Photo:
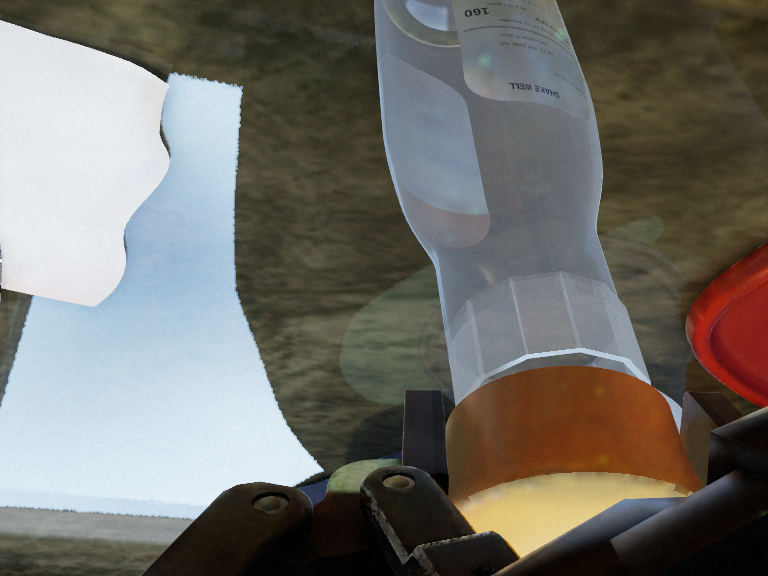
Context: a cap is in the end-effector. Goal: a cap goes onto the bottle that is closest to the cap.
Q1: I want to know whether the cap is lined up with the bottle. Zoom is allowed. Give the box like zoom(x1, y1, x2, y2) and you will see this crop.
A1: zoom(420, 180, 750, 510)
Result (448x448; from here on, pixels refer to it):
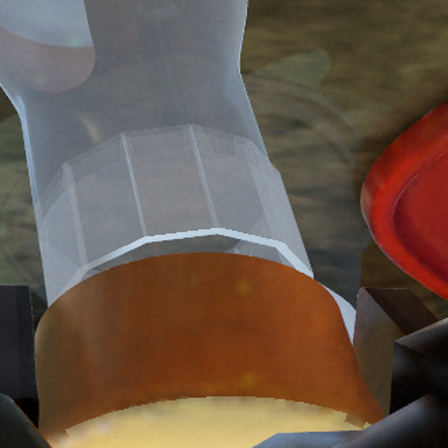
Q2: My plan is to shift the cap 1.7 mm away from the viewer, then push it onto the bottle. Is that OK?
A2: No. Tilt the cap's tail end 5 deg to the right, pivoting on its leading end. Then make that move, and slide it straight on.
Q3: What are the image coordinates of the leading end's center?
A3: (186, 339)
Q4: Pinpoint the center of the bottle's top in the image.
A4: (180, 309)
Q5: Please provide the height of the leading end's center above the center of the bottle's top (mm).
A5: 6.3 mm
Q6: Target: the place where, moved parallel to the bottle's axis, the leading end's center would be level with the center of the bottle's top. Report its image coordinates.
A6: (177, 303)
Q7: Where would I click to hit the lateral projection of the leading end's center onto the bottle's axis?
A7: (188, 344)
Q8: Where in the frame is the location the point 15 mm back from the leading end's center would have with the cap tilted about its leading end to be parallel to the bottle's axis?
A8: (207, 430)
